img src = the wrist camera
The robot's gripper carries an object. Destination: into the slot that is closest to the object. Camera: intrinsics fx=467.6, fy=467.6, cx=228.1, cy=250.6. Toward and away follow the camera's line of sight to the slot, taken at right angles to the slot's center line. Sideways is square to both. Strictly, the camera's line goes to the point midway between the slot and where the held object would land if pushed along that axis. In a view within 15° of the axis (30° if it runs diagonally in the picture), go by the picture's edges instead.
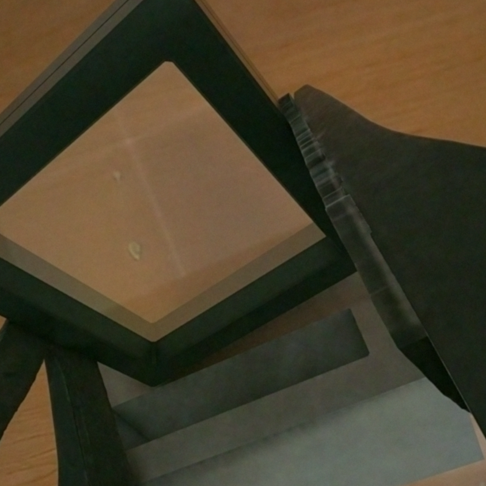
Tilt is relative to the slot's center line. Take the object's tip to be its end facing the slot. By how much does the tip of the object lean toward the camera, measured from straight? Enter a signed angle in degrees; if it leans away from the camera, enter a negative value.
-3°

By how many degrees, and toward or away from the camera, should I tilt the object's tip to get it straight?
3 degrees, toward the camera.

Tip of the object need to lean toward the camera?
Yes

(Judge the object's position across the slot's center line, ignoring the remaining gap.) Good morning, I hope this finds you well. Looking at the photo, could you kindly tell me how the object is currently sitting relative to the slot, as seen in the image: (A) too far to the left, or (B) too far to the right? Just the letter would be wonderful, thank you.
B

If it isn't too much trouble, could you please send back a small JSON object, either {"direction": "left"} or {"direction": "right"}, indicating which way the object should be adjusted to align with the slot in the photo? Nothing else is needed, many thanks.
{"direction": "left"}

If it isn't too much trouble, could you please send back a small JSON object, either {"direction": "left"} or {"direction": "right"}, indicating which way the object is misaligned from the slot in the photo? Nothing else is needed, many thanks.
{"direction": "right"}

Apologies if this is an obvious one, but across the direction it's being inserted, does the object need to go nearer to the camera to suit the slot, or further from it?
nearer

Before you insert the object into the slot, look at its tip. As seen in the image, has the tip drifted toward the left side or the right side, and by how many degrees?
The right side, 13 degrees

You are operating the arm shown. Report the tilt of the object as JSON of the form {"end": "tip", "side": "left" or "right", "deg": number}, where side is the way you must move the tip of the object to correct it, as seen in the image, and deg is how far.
{"end": "tip", "side": "left", "deg": 13}
